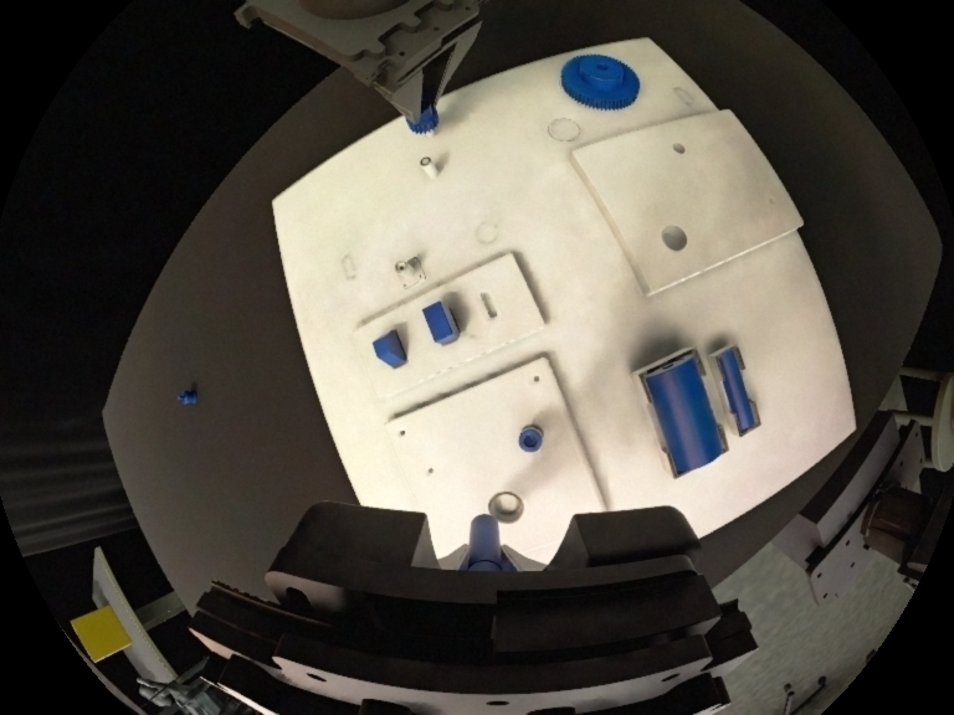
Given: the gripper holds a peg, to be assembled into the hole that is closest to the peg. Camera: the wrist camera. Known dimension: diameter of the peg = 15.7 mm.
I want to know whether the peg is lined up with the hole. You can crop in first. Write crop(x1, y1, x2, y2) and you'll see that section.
crop(440, 480, 570, 610)
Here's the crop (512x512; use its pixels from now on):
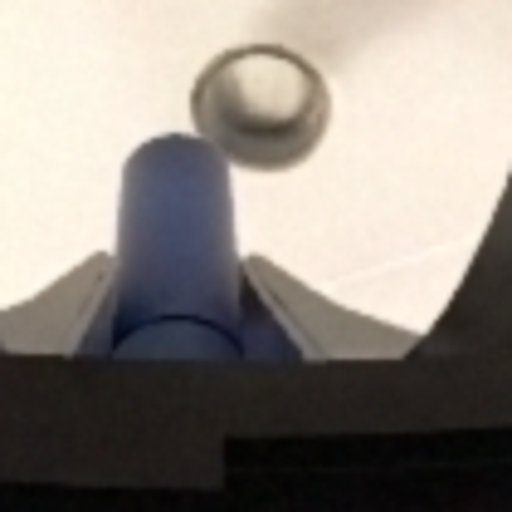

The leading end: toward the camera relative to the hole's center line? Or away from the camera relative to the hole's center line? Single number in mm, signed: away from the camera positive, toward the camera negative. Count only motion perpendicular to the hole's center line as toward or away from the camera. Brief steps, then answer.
Leading end at (175, 180), hole at (261, 110)
Gap along the axis ≈ 23.9 mm
Pushed straight in, it lands at (202, 116)
Its miss has a component of 24.1 px away from the camera
Scale that way ≈ 5.74 px/mm
Offset = 24.1 / 5.74 = 4.2 mm
So: +4.2

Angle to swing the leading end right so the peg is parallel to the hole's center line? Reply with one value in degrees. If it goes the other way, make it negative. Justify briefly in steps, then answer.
Leading end at (175, 180)
30 mm back along its center line: (176, 288)
If it were straight, that would be at (132, 284)
The difference has a component of 42.0 px right
At about 8.3 px/mm, that's 42.0 / 8.3 = 5.1 mm
Its rear end leans asin(5.1 / 30) = 10° that way, so its leading end points left
So: +10
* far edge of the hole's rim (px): (243, 160)
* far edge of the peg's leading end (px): (160, 226)
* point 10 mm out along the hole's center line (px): (254, 135)
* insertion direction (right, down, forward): [0.19, 0.04, 0.98]
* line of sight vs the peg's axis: 27 degrees
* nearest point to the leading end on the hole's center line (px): (242, 175)
